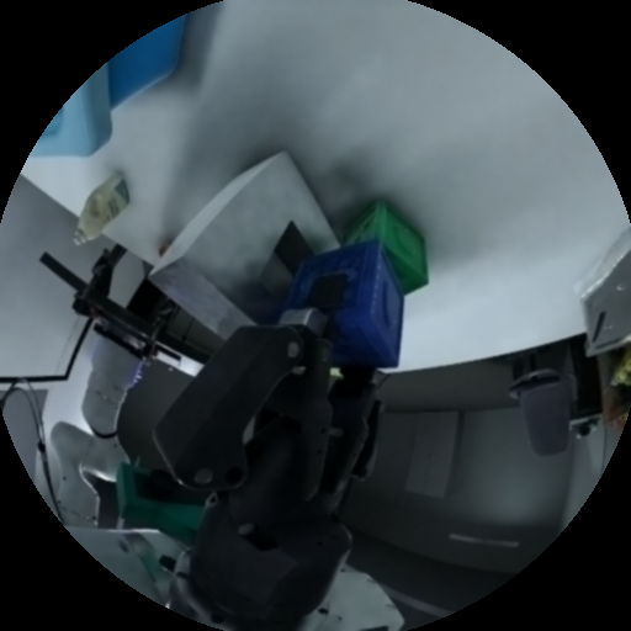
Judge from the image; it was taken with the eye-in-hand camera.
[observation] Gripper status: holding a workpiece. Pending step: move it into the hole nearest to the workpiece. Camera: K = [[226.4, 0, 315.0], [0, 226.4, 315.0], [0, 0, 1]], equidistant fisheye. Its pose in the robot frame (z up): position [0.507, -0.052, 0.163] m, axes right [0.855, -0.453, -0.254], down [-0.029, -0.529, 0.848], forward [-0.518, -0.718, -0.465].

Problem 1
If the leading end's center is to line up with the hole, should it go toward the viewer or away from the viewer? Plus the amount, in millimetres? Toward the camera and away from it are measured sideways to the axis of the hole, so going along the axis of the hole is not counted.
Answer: toward, 1.4 mm
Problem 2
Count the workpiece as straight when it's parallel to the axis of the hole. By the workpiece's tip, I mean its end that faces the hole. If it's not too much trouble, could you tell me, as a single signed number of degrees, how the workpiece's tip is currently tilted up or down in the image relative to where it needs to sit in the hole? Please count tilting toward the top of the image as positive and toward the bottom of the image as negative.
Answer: -4°
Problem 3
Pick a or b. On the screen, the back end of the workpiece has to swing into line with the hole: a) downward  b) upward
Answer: a
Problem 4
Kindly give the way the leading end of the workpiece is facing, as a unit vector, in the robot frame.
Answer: [-1.00, -0.10, 0.01]
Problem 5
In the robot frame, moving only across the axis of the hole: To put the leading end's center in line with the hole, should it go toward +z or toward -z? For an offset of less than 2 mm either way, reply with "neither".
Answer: -z
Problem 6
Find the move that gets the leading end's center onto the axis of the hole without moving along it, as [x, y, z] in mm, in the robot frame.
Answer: [0.0, 18.4, -20.3]
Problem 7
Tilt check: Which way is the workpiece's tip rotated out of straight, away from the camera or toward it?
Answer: The tip is rotated 4° away from the camera.
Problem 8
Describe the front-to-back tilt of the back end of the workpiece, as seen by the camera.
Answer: Leaning toward the camera
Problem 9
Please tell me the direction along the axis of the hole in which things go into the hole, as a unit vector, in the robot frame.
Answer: [-1.00, 0.00, 0.00]
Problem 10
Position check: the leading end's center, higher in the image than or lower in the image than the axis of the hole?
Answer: lower
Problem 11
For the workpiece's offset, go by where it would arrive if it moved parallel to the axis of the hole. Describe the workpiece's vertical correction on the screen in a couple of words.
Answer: Move it up
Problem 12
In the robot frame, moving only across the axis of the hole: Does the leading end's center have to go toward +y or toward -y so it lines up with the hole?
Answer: +y
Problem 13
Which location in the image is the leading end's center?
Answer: (312, 315)
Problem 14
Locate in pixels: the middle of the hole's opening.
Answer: (298, 274)
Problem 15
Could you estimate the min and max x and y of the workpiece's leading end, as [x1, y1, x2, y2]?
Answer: [272, 258, 339, 368]
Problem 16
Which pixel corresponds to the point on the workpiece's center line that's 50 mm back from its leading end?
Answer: (385, 307)
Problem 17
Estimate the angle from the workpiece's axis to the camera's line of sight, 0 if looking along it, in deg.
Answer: 54°
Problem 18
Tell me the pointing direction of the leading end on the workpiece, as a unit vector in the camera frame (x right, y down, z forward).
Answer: [-0.81, 0.09, 0.58]
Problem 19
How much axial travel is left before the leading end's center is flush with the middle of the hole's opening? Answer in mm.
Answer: 7.0 mm
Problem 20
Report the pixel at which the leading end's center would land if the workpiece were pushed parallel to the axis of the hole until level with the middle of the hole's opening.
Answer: (303, 315)
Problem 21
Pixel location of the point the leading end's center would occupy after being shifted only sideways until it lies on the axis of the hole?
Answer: (307, 273)
